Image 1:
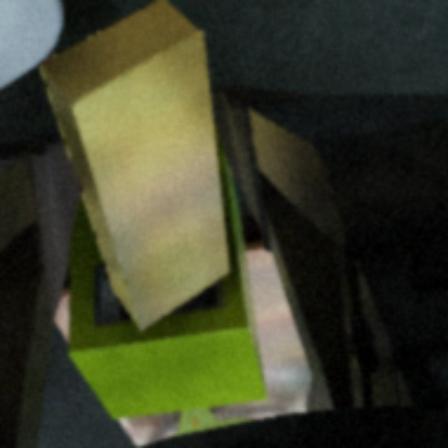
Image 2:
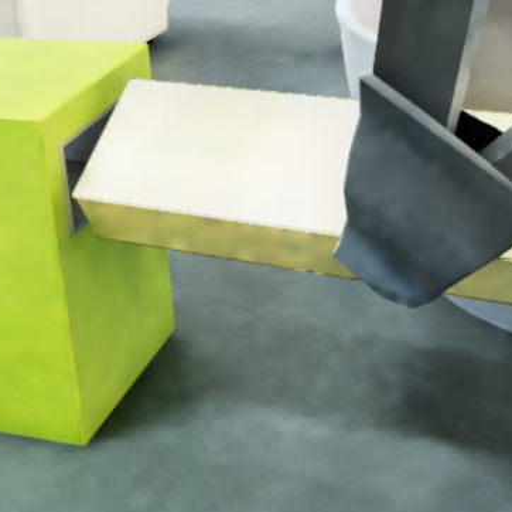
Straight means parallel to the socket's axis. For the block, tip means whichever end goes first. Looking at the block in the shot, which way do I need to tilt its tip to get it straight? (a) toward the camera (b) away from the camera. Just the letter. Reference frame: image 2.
a

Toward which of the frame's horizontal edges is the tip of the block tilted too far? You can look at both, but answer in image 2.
Toward the top edge

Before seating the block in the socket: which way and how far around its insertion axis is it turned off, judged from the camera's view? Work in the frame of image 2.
counterclockwise 30°

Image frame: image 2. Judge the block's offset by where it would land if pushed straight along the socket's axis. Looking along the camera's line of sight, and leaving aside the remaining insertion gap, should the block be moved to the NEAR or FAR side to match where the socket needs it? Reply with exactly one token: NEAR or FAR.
FAR

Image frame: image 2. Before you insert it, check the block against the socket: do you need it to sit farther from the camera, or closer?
Farther

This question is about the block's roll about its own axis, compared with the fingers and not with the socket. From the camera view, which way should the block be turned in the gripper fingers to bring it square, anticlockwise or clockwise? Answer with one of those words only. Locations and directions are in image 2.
clockwise
